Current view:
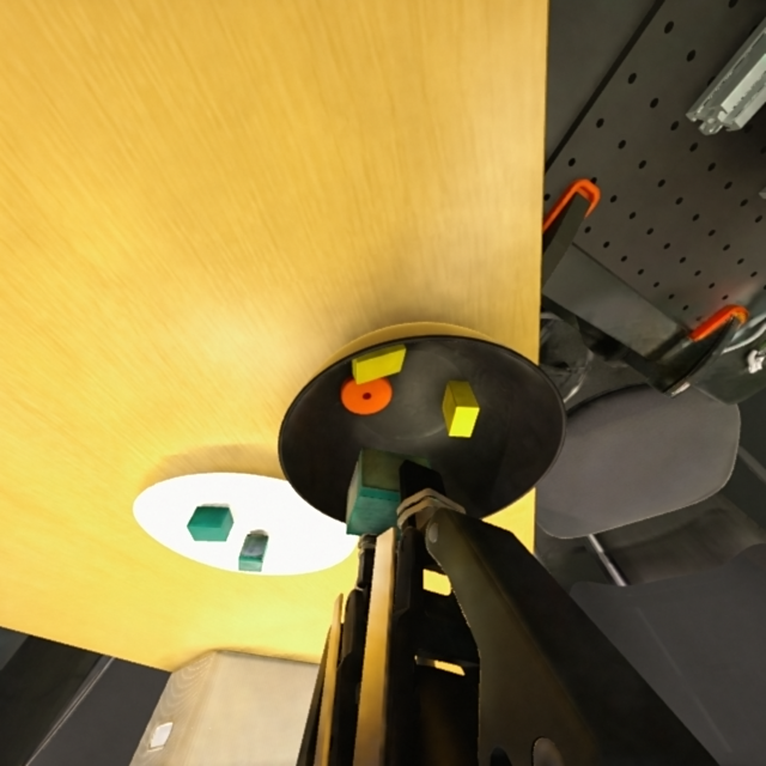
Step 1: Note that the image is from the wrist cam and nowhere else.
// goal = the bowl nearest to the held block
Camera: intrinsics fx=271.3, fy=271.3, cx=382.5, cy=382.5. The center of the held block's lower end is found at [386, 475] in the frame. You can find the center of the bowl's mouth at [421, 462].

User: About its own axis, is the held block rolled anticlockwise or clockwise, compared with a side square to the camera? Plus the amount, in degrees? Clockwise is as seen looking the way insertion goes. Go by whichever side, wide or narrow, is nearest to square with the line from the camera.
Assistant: Clockwise, 19.8°
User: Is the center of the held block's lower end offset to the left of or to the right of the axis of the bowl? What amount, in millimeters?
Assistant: Left, 22 mm
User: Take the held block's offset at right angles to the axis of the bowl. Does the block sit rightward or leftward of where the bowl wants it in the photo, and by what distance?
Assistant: Leftward, 22 mm
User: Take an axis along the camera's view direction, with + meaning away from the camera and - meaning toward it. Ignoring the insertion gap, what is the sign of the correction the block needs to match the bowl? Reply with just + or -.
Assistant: +
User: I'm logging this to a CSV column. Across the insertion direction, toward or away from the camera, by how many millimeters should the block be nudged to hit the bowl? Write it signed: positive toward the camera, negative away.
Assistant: -4
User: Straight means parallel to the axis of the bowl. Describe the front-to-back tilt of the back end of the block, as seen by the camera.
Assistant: Leaning toward the camera
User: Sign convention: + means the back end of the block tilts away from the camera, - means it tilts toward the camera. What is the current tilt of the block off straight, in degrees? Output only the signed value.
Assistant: -6.6
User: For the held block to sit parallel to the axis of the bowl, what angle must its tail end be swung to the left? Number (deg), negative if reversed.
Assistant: 1.8
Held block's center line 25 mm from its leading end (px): [390, 513]
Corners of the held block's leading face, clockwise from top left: [362, 445], [428, 457], [408, 501], [347, 492]
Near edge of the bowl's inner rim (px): [413, 341]
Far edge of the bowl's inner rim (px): [426, 530]
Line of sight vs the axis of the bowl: 51.8°
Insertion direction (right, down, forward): [-0.04, -0.57, 0.82]
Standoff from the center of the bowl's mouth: 9 mm
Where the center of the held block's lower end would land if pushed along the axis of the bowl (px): [386, 463]
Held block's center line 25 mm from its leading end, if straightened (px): [389, 517]
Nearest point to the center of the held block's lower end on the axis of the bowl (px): [423, 475]
